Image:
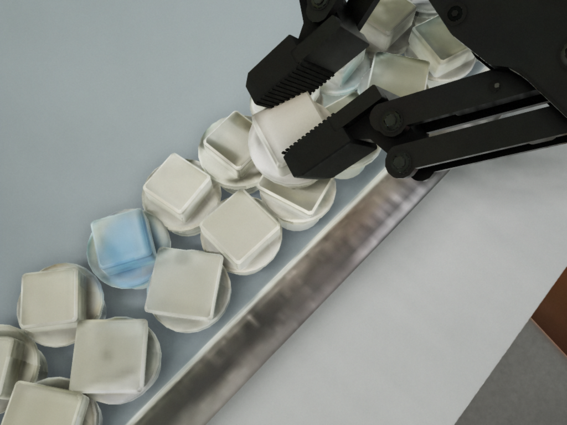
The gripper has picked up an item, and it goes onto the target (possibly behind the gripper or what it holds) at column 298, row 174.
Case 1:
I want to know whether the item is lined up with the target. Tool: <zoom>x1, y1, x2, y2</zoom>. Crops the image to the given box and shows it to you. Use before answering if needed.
<zoom>170, 40, 380, 250</zoom>
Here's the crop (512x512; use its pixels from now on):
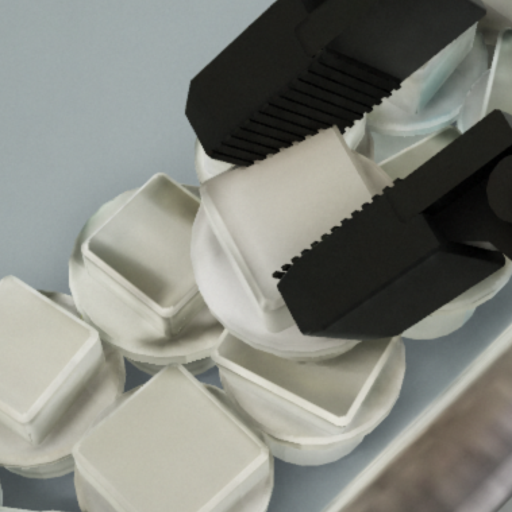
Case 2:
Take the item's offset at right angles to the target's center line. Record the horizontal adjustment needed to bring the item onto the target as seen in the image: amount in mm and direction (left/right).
0.9 mm right
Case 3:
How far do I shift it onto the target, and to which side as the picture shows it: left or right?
0.9 mm to the right
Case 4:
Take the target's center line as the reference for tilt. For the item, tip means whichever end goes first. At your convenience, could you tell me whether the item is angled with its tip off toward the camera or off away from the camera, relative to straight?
Away
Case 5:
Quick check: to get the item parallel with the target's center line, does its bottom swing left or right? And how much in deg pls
left, 3°
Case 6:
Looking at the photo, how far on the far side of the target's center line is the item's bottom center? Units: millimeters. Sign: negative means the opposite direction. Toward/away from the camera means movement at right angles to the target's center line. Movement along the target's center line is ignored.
4.1
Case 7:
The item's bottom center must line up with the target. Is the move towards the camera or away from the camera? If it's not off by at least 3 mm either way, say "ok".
towards
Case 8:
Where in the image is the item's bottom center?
(308, 293)
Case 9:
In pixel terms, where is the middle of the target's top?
(314, 328)
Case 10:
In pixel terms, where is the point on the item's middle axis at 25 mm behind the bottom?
(299, 223)
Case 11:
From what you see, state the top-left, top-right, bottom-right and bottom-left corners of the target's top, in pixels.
(283, 234), (420, 301), (346, 427), (205, 355)
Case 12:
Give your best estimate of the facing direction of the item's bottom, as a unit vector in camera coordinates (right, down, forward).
[0.06, 0.23, 0.97]
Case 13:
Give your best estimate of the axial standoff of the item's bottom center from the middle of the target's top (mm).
1.9 mm
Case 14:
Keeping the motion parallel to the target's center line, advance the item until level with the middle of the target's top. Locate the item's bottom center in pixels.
(308, 300)
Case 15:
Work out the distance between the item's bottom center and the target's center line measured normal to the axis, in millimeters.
4.2 mm
